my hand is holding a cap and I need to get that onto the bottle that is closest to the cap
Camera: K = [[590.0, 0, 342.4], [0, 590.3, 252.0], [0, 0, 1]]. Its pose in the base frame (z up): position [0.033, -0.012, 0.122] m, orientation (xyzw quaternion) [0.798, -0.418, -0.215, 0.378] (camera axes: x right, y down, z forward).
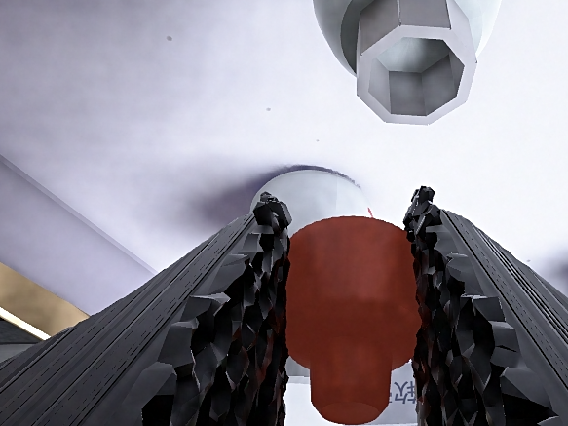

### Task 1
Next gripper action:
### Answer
Move the cap 8.3 mm to the right and 20.1 mm nearer to the camera. Then guide it straight on.

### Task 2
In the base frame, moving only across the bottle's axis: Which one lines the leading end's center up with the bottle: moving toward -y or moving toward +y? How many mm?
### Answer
5.7 mm +y

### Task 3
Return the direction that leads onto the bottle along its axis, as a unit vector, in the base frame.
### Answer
[0.00, 0.00, -1.00]

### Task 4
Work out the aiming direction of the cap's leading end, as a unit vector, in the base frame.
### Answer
[0.01, 0.01, -1.00]

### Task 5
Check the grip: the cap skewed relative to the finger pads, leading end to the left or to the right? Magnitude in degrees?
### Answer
0°

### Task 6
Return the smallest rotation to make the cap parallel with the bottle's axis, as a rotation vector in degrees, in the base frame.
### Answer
[-1, 1, 0]

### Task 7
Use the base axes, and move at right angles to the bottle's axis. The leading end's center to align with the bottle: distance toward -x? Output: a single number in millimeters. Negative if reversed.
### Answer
-21.0
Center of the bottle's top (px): (415, 79)
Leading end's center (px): (352, 262)
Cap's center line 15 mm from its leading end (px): (350, 364)
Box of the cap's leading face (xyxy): [280, 214, 423, 300]
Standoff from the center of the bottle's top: 11.4 mm
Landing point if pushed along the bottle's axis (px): (353, 199)
